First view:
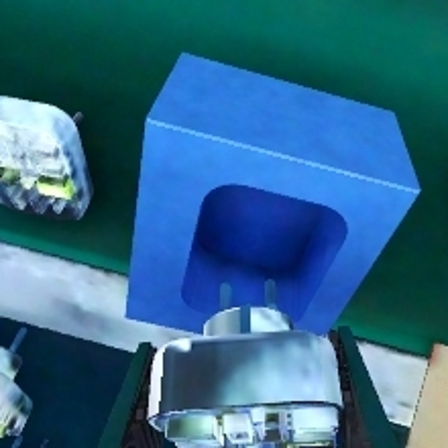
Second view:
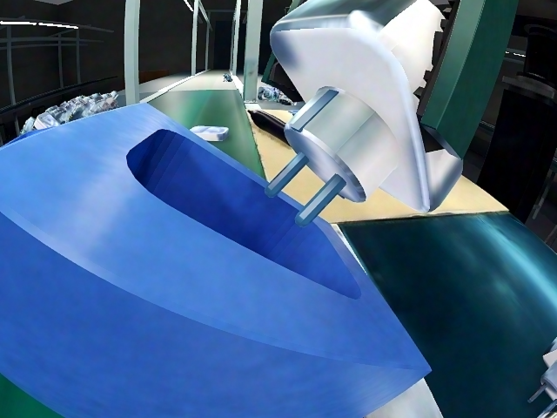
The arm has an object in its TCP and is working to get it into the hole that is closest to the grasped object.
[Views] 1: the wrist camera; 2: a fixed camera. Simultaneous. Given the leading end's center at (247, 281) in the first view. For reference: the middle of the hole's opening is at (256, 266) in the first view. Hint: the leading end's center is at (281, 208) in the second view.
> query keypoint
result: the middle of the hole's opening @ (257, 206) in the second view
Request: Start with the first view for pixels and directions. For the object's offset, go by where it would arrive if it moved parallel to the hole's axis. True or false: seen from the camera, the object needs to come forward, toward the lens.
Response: True
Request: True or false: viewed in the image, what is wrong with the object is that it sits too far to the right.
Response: False
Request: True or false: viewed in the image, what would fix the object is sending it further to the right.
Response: True
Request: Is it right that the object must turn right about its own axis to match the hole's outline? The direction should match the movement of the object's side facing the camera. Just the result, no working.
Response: yes
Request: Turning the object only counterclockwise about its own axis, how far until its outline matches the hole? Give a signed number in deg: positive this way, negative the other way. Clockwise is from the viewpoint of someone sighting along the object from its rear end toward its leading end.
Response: -19
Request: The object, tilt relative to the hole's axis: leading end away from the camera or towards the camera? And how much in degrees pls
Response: towards, 12 degrees
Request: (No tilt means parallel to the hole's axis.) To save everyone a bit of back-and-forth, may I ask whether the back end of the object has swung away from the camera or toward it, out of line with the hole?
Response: Away
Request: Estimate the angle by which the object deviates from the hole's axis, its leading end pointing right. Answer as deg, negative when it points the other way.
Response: -8
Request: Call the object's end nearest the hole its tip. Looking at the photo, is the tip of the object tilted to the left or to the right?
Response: To the left.
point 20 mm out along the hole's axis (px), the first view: (253, 304)
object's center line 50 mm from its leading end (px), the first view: (252, 407)
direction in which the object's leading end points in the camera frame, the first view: [-0.05, -0.80, 0.60]
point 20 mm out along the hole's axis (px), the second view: (295, 157)
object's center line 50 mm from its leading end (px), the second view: (378, 107)
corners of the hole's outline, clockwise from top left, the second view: (106, 167), (166, 124), (316, 222), (373, 308)
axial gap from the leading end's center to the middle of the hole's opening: 4 mm
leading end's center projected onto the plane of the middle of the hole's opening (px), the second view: (273, 218)
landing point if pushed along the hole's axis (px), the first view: (248, 274)
